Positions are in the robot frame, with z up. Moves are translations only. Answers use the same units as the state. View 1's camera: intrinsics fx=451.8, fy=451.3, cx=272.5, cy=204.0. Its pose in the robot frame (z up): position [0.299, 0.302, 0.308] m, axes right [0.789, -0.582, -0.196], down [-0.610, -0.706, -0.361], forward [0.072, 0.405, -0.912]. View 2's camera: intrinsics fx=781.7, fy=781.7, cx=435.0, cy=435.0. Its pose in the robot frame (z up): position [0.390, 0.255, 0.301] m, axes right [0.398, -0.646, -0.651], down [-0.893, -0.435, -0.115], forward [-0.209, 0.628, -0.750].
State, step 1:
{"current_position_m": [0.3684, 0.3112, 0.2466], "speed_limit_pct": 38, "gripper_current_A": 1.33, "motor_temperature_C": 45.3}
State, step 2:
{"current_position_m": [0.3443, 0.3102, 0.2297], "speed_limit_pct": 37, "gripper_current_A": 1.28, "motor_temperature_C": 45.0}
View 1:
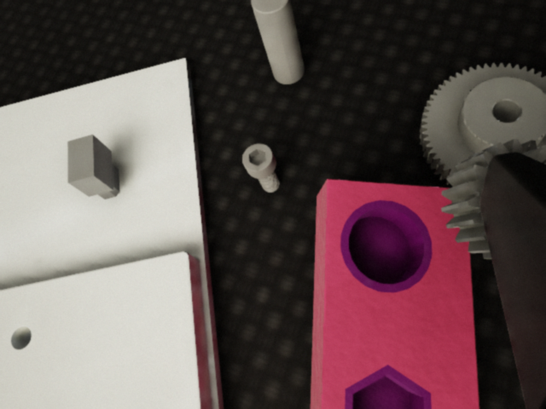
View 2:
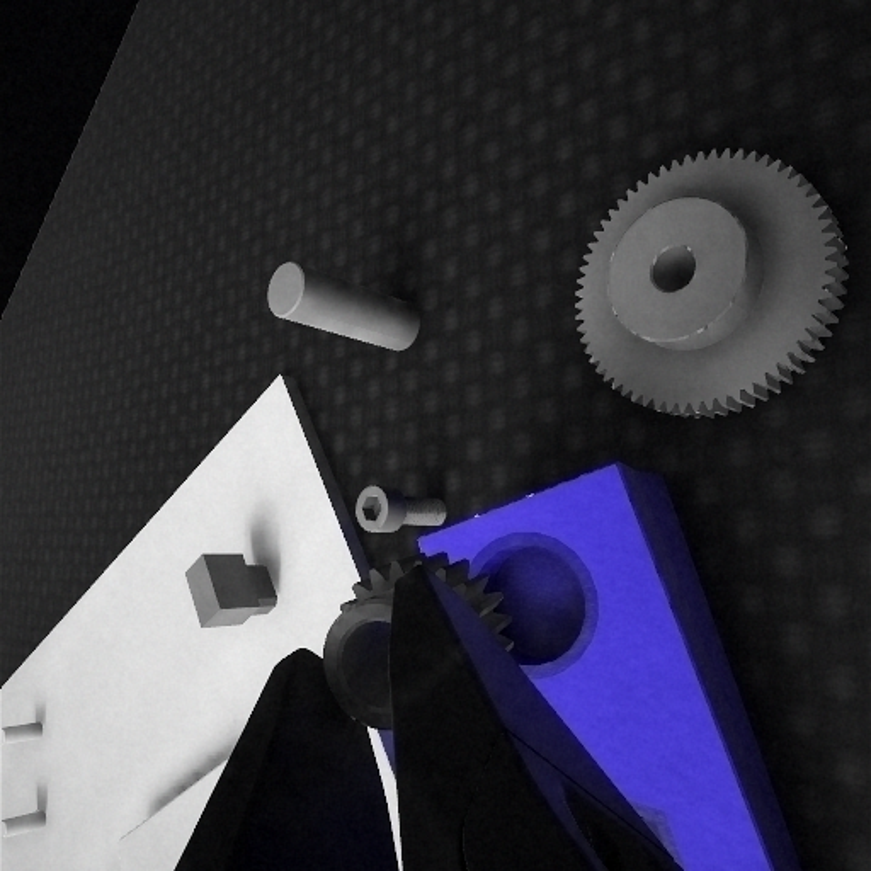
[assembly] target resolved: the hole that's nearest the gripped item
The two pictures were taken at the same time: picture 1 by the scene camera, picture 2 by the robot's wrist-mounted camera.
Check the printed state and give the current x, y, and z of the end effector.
[0.3443, 0.3102, 0.2297]
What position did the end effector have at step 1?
[0.3684, 0.3112, 0.2466]
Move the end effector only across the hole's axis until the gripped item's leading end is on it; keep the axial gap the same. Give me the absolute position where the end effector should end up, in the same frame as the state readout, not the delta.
[0.3420, 0.3136, 0.2310]
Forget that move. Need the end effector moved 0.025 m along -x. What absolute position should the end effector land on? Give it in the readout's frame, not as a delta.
[0.3193, 0.3102, 0.2297]
